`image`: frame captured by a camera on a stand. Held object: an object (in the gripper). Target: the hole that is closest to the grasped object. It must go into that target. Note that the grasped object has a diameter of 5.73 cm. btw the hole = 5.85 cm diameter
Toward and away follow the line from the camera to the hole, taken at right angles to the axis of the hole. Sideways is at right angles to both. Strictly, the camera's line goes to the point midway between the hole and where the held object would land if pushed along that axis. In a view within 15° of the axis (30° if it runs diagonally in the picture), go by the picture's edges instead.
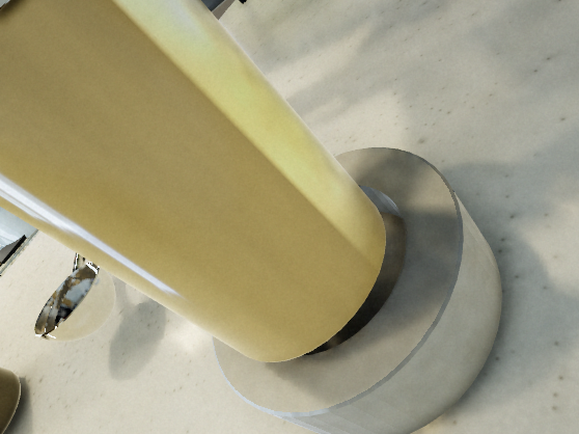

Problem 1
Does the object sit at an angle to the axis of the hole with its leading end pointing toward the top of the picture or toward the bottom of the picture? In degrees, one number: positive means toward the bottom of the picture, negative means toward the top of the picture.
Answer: 2
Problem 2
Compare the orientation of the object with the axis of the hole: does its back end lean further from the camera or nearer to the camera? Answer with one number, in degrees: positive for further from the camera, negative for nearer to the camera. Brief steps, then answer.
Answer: If it were straight, the object would be seen about 48° from end-on
It's seen about 53° from end-on
Its back end leans 53 - 48 = 5° further from the camera, so its leading end points nearer to the camera
=> 5
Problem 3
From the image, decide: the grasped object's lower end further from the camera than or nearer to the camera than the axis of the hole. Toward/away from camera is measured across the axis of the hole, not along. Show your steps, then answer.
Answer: Leading end at (303, 271), hole at (319, 263)
Gap along the axis ≈ 5.6 mm
Pushed straight in, it lands at (314, 280)
Its miss has a component of 6.5 px nearer to the camera
Scale that way ≈ 2.25 px/mm
Offset = 6.5 / 2.25 = 2.9 mm
=> nearer
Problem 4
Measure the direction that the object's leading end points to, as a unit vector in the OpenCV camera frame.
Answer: [0.57, 0.57, 0.60]
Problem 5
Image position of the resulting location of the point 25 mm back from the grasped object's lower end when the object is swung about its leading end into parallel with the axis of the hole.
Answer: (247, 228)
